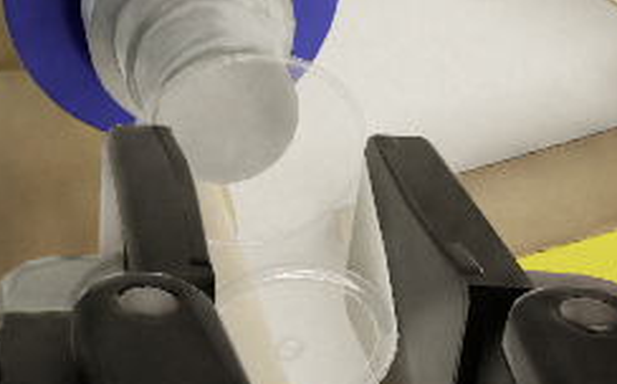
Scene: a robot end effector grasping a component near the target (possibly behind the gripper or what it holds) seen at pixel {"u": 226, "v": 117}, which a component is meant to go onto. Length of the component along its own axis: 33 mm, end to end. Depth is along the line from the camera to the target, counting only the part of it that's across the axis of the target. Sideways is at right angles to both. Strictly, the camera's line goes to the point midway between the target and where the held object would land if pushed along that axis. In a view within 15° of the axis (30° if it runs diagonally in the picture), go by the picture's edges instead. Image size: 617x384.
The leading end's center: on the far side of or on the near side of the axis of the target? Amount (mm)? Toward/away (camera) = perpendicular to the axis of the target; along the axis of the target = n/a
far side, 3 mm
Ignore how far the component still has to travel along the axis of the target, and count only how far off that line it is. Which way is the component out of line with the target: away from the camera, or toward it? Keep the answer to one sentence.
It is out of line away from the camera.
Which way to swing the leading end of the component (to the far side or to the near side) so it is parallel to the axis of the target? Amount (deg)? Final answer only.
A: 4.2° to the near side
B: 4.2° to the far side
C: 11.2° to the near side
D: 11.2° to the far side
D
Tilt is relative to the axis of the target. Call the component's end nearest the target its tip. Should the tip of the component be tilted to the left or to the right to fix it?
The tip should be tilted to the left.
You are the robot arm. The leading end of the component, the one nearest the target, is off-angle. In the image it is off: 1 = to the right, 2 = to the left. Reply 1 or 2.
1
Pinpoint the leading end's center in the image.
x=246, y=151
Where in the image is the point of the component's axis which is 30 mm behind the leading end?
x=285, y=328
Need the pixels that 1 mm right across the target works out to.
8.6
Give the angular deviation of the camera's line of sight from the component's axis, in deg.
37.0°
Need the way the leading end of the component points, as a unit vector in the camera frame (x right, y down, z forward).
[0.02, -0.57, 0.82]
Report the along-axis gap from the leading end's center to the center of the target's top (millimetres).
4 mm
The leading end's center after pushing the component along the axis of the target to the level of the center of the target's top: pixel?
x=240, y=136
